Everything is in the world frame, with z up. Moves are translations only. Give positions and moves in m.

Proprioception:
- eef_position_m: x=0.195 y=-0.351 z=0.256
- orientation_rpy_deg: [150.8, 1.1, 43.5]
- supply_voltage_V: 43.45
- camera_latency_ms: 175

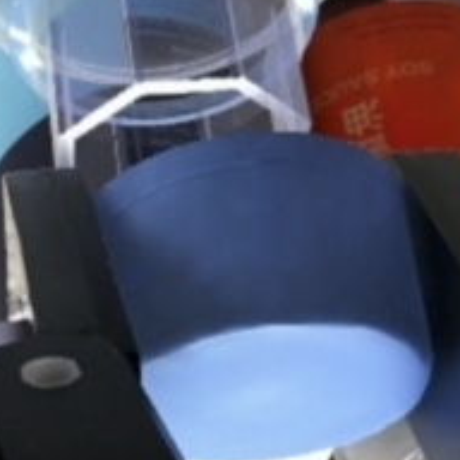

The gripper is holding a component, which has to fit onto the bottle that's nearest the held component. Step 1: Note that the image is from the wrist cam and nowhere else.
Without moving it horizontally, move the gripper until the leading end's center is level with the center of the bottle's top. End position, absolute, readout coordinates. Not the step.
x=0.195 y=-0.351 z=0.251

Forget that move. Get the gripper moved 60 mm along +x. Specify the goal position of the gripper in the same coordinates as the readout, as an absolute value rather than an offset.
x=0.255 y=-0.351 z=0.256
